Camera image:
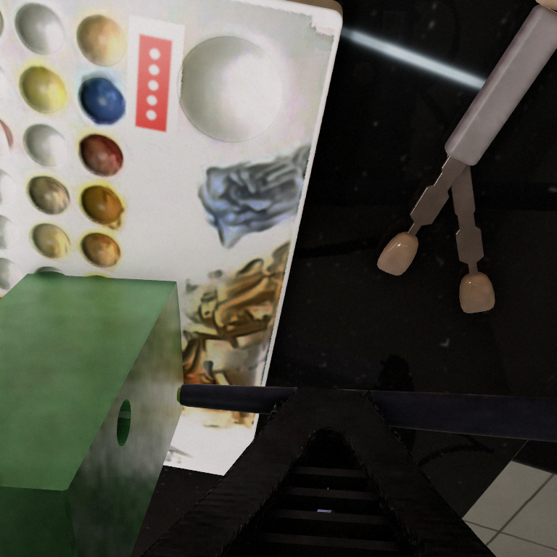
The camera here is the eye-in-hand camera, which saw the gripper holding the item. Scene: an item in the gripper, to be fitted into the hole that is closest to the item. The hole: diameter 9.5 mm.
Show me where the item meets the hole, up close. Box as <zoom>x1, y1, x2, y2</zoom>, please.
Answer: <zoom>80, 310, 290, 520</zoom>
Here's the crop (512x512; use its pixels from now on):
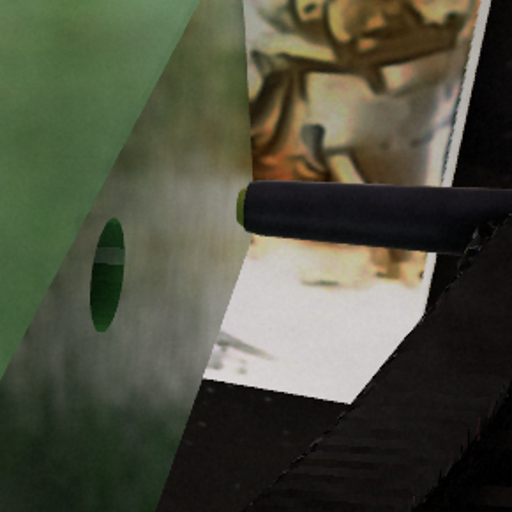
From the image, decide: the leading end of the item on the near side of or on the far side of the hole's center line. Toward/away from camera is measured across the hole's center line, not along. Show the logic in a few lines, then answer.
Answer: Leading end at [239, 206], hole at [108, 275]
Gap along the axis ≈ 9.1 mm
Pushed straight in, it lands at [140, 199]
Its miss has a component of 23.7 px to the far side
Scale that way ≈ 3.16 px/mm
Offset = 23.7 / 3.16 = 7.5 mm
Answer: Far side
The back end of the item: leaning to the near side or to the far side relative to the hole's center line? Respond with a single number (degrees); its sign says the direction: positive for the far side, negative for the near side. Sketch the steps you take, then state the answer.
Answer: If it were straight, the item would be seen about 78° from end-on
It's seen about 78° from end-on
Its back end leans 78 - 78 = 0°
Answer: 0
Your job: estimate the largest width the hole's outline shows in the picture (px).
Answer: 116 px
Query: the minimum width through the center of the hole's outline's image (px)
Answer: 32 px
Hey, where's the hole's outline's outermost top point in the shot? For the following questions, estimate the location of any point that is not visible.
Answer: [114, 217]
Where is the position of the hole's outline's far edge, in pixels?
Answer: [123, 274]
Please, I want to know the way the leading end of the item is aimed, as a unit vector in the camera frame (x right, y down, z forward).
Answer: [-1.00, -0.05, 0.07]
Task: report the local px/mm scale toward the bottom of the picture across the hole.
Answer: 12.2
